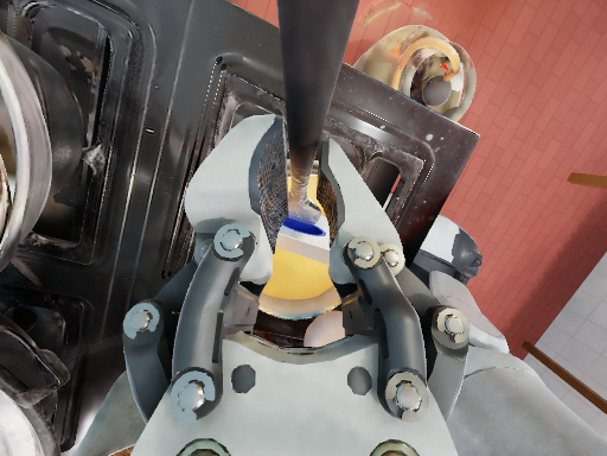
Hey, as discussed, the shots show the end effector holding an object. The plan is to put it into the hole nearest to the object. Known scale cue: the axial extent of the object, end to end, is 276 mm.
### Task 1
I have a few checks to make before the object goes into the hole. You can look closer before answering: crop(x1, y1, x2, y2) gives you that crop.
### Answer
crop(190, 80, 370, 260)
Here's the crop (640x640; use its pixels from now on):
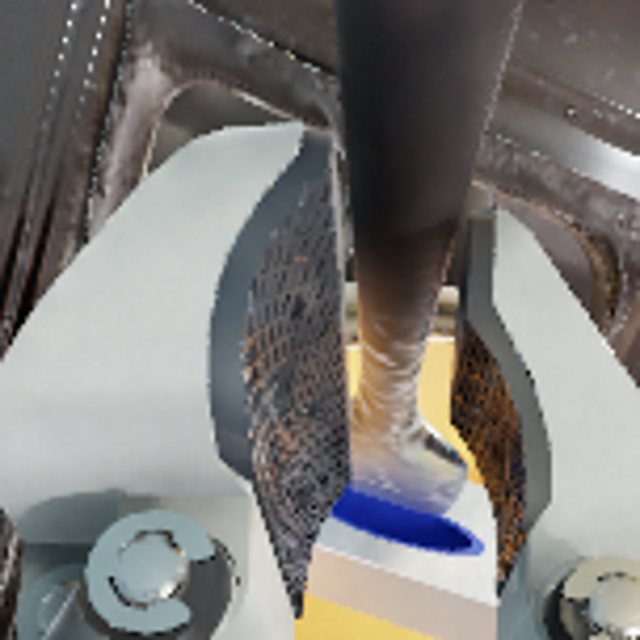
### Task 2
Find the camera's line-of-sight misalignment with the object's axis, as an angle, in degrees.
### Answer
13
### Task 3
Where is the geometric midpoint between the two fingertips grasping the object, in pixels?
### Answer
(404, 215)
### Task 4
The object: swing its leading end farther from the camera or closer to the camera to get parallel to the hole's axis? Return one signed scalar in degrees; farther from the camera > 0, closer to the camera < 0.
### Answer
-8
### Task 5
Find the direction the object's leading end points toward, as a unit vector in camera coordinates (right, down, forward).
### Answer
[-0.05, 0.20, 0.98]
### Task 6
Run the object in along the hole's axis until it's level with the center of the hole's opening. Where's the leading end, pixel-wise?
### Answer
(377, 500)
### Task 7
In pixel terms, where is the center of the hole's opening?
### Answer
(393, 519)
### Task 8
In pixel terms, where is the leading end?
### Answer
(378, 498)
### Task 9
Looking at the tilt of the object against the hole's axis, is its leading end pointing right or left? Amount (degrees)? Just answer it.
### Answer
1° right
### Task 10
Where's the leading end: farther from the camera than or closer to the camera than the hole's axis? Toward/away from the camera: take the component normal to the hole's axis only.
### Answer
Farther
